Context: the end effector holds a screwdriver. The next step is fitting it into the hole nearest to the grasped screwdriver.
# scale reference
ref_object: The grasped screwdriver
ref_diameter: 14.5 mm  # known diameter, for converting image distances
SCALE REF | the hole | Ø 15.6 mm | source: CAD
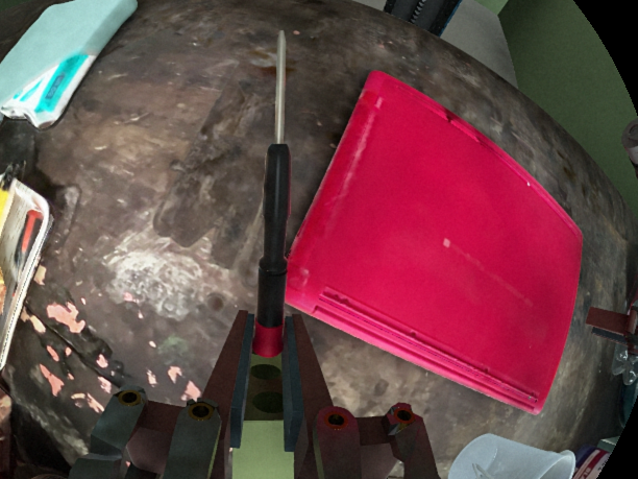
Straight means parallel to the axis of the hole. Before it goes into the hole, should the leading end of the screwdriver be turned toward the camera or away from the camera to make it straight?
toward

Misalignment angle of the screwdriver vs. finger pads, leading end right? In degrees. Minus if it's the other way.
1

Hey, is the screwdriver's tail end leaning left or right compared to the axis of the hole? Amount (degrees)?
0 degrees

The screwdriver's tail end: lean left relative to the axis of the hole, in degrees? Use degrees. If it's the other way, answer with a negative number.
0

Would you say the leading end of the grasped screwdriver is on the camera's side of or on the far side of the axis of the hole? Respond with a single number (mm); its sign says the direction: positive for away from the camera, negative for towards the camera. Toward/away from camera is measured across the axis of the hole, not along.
-7.7

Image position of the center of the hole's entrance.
(265, 371)

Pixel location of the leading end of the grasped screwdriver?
(267, 347)

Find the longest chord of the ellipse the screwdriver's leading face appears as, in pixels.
33

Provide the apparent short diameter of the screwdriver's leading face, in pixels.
22

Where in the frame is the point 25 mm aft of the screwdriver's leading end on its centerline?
(270, 300)

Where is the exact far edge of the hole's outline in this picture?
(265, 364)

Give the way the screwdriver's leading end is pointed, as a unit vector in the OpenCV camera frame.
[-0.02, 0.91, 0.42]

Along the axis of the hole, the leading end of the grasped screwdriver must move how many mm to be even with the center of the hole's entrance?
17.2 mm

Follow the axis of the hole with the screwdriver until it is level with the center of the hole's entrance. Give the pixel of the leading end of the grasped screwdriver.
(265, 379)

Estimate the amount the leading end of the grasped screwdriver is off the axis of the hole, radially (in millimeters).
7.7
